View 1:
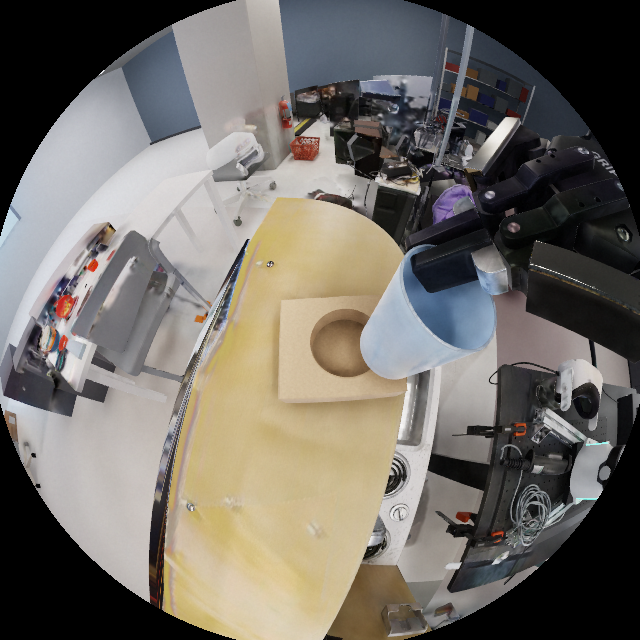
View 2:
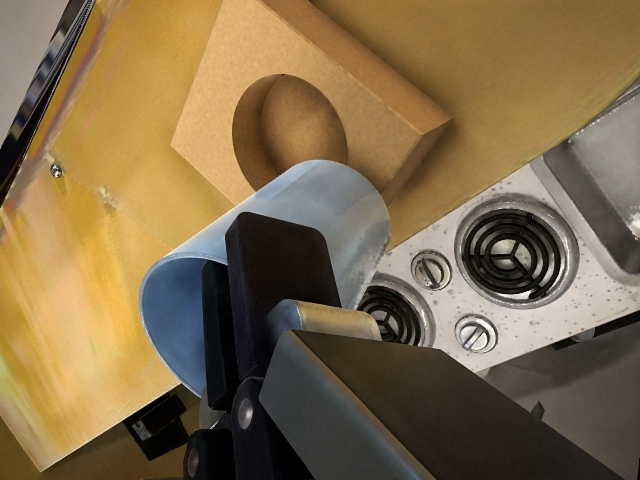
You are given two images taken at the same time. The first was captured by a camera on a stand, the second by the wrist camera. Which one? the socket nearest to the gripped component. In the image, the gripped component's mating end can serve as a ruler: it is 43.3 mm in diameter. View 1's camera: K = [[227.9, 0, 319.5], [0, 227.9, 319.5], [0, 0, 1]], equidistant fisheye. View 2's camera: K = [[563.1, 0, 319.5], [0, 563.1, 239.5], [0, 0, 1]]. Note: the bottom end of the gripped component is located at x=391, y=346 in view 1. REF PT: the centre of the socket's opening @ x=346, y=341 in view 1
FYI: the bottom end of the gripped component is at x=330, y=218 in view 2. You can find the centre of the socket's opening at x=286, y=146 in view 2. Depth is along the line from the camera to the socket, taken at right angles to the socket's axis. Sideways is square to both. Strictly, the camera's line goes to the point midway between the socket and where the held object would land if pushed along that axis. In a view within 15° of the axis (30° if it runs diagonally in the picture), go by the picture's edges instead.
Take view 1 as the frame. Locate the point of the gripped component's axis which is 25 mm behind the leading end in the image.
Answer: x=409, y=331

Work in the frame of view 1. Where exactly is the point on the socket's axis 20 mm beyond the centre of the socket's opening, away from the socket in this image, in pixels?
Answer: x=348, y=328

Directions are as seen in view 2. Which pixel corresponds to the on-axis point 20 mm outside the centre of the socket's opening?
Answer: x=249, y=161

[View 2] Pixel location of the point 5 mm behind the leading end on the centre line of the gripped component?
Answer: x=324, y=225

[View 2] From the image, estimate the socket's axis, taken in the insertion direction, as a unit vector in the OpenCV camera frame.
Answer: [0.52, -0.36, 0.77]

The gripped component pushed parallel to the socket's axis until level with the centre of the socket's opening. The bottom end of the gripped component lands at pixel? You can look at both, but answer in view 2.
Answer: x=336, y=214

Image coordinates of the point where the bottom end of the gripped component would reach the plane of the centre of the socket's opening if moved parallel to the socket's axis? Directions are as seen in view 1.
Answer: x=389, y=348

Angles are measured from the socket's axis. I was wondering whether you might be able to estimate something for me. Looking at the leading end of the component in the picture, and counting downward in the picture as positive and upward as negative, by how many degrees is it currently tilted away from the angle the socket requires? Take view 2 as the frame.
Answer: -9°

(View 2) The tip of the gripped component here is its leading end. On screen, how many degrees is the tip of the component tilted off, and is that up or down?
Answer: 9°, up

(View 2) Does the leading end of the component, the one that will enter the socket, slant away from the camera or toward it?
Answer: away

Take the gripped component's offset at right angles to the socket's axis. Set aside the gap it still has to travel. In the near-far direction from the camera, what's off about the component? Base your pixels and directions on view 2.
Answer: It's too near the camera.

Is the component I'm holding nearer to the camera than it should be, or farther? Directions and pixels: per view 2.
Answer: It's nearer than it should be.
